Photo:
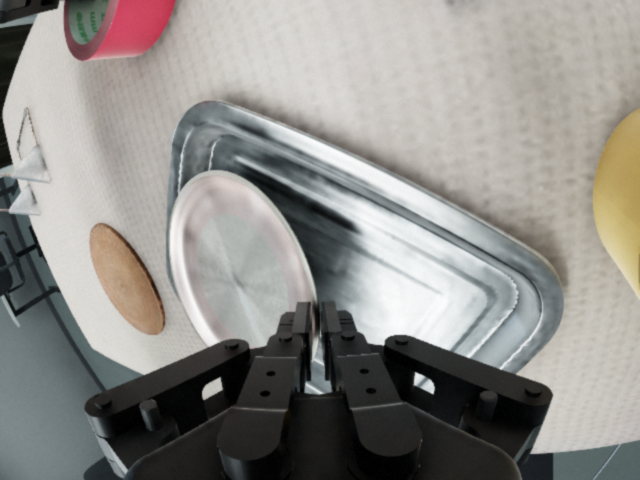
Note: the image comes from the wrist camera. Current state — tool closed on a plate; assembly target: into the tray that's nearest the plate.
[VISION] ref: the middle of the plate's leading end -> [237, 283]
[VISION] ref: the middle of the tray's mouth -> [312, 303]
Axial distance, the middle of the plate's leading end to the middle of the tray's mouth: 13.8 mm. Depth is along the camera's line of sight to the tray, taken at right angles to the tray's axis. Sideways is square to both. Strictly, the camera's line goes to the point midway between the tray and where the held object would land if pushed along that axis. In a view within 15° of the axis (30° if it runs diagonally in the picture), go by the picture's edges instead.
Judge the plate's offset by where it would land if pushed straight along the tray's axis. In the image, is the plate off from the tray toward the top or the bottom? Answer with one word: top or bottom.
top
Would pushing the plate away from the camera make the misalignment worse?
Yes
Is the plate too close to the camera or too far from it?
Too far
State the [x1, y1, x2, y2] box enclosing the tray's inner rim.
[175, 110, 563, 440]
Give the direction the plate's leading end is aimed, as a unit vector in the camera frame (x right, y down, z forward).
[0.58, -0.23, 0.78]
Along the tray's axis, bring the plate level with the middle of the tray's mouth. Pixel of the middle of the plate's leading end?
[249, 272]
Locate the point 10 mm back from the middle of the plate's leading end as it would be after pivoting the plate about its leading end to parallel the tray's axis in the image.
[227, 291]
